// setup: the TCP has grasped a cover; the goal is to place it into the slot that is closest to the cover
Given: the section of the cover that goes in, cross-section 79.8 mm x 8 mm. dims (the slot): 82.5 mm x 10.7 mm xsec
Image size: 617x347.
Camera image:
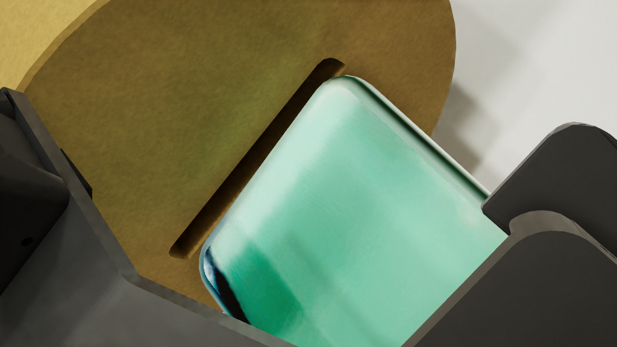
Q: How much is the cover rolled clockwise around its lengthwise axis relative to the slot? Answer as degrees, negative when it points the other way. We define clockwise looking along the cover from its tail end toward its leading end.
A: -1
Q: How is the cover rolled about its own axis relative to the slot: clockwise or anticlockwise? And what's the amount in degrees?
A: 1 deg anticlockwise
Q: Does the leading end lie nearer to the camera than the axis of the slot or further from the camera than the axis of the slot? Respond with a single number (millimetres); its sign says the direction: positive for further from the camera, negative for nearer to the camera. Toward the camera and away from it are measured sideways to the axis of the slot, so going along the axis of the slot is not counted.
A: -1.7
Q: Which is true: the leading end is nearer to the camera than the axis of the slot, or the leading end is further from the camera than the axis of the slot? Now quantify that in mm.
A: 1.7 mm nearer
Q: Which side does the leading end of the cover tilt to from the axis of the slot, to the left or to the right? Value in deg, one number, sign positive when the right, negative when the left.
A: -5
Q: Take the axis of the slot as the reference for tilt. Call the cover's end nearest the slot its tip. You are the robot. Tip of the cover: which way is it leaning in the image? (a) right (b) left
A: b
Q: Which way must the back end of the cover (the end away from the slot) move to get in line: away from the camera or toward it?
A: Toward it
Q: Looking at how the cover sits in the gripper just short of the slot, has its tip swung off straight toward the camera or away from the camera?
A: Its tip has swung 5° toward the camera.
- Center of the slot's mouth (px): [252, 164]
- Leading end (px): [263, 167]
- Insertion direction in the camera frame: [-0.50, -0.65, 0.56]
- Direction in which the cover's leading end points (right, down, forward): [-0.60, -0.64, 0.48]
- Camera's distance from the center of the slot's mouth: 21.2 cm
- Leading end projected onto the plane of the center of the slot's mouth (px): [255, 157]
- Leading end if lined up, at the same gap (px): [259, 174]
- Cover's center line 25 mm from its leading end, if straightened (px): [304, 225]
